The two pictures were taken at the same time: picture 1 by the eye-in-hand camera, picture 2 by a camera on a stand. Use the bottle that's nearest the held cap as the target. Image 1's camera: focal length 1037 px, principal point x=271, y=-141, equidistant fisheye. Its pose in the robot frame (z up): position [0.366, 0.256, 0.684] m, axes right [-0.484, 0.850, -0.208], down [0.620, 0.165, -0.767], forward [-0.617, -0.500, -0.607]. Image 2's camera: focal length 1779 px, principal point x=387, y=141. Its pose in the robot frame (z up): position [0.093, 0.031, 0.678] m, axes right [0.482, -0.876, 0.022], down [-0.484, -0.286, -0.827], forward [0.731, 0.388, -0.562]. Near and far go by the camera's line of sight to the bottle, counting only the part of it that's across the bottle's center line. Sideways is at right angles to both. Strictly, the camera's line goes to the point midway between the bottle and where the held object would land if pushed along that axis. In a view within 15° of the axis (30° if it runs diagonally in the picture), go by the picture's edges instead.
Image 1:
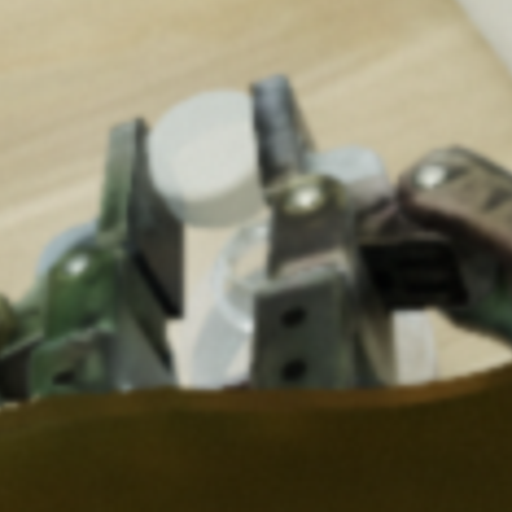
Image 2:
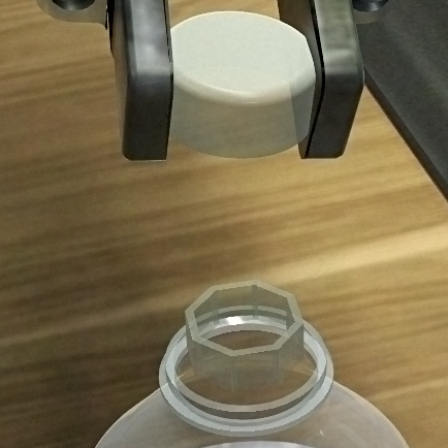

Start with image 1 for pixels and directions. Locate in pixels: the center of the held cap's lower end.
x=225, y=173

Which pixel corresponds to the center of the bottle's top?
x=263, y=251

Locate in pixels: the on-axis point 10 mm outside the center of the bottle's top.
x=253, y=229

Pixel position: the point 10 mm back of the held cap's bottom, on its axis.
x=207, y=143

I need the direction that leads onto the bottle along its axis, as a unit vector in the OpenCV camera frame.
[0.21, 0.77, 0.61]

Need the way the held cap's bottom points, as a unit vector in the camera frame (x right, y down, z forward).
[0.31, 0.76, 0.57]

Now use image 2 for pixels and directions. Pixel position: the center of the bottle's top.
x=244, y=316

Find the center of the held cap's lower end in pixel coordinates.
x=233, y=110

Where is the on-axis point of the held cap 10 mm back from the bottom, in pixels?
x=238, y=57

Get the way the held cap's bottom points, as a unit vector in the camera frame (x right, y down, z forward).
[-0.12, 0.81, 0.58]

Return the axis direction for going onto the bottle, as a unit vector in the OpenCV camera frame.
[-0.02, 0.83, 0.56]

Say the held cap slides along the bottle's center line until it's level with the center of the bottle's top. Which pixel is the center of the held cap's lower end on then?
x=239, y=299

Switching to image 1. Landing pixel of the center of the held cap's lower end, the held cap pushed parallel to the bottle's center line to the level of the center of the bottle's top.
x=267, y=268

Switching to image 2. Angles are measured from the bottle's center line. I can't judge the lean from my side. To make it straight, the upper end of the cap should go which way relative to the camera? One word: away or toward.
away

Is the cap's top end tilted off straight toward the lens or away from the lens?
Toward the lens, 1.8 degrees.

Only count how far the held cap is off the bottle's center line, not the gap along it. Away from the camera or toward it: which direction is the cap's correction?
Toward the camera.

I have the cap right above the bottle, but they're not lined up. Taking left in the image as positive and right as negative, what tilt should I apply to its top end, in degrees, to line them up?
5.7°

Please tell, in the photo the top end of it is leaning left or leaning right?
right

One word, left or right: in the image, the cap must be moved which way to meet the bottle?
right
